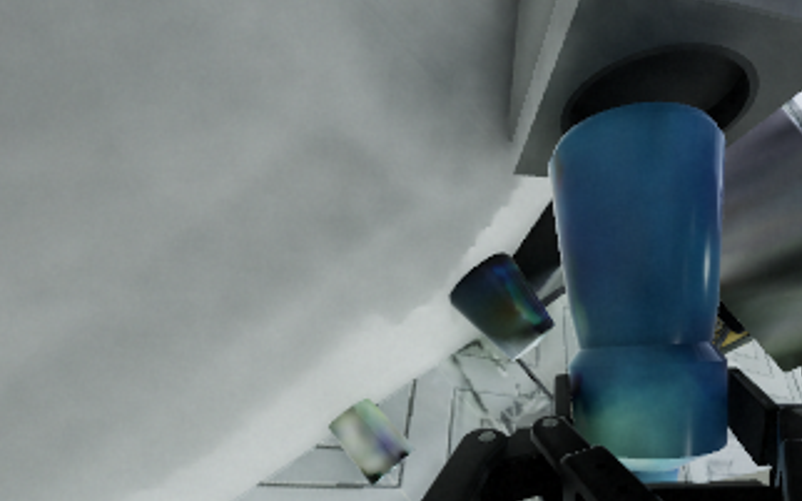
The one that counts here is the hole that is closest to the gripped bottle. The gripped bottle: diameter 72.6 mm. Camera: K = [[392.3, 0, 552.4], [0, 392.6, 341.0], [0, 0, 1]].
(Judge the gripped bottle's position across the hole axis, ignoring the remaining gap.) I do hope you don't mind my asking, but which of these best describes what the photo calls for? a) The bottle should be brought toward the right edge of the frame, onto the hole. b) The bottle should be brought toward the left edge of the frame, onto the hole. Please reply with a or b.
a
